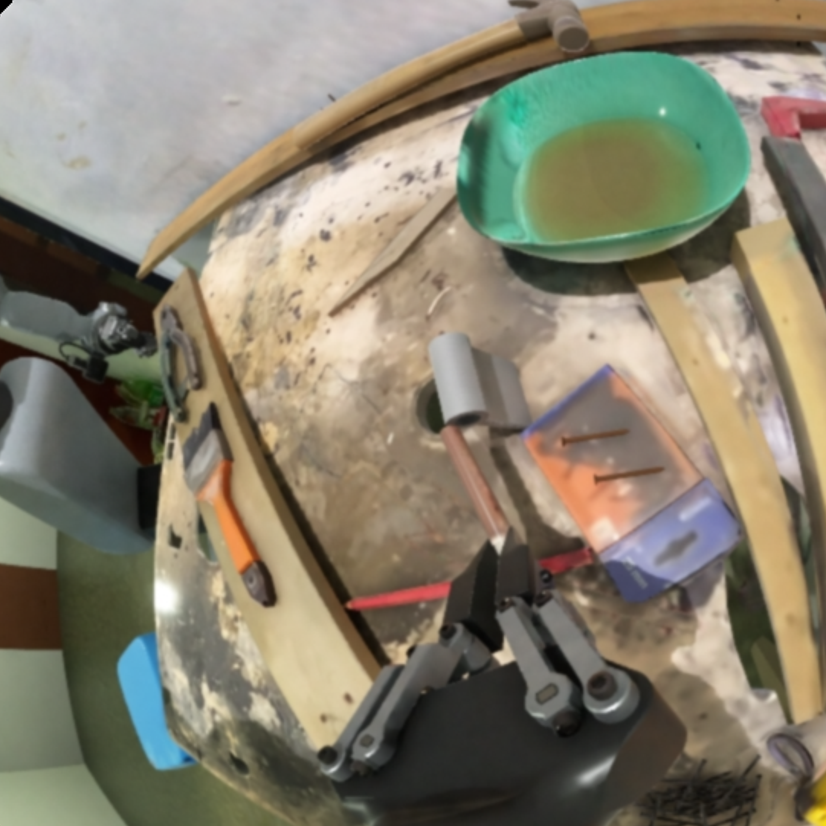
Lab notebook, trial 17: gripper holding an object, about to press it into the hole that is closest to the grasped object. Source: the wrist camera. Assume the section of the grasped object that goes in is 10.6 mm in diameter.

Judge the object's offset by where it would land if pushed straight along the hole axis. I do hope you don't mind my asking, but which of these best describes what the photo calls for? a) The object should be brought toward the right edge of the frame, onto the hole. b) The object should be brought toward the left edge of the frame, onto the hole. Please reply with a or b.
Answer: a

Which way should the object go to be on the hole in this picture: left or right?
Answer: right

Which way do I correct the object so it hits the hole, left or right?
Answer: right

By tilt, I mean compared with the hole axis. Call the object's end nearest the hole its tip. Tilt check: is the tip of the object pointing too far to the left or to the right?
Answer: left

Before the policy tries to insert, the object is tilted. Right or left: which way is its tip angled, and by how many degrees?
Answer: Left, 13 degrees
